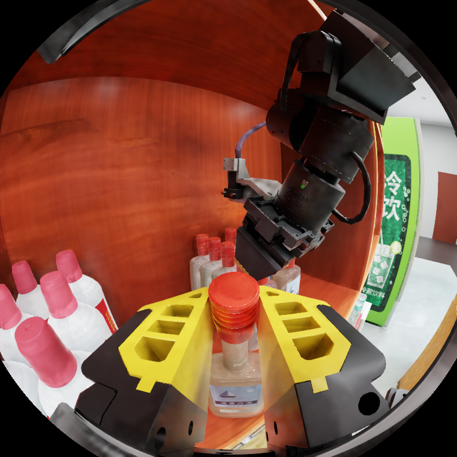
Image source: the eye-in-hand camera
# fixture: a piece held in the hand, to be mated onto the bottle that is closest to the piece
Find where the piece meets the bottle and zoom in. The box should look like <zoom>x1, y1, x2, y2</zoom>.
<zoom>140, 250, 320, 430</zoom>
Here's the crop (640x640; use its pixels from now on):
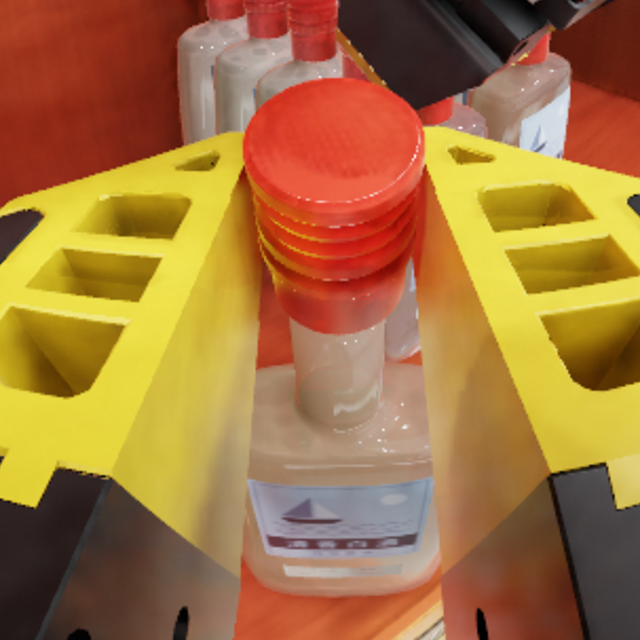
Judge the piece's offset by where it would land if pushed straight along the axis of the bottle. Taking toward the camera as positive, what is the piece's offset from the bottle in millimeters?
10 mm
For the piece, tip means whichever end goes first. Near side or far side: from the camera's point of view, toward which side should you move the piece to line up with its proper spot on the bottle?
Far side
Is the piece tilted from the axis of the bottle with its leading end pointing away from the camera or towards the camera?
away
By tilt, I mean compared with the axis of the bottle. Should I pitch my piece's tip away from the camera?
No.
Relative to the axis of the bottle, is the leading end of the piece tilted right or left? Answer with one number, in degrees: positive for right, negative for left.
0.4
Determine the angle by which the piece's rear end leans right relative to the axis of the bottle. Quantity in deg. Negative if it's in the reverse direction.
-0.4
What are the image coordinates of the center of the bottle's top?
(337, 310)
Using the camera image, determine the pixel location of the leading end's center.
(339, 280)
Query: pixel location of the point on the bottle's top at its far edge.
(336, 277)
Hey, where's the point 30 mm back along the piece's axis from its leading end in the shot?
(335, 167)
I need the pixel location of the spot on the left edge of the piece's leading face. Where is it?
(274, 281)
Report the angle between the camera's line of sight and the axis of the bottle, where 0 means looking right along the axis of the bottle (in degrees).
41.6°
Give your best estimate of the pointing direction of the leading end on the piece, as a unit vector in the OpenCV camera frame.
[0.05, 0.87, 0.48]
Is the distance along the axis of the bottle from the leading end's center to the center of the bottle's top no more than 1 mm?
no
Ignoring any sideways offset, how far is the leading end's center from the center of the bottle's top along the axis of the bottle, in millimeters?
19 mm
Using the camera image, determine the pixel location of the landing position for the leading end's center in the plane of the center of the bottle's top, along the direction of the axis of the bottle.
(341, 350)
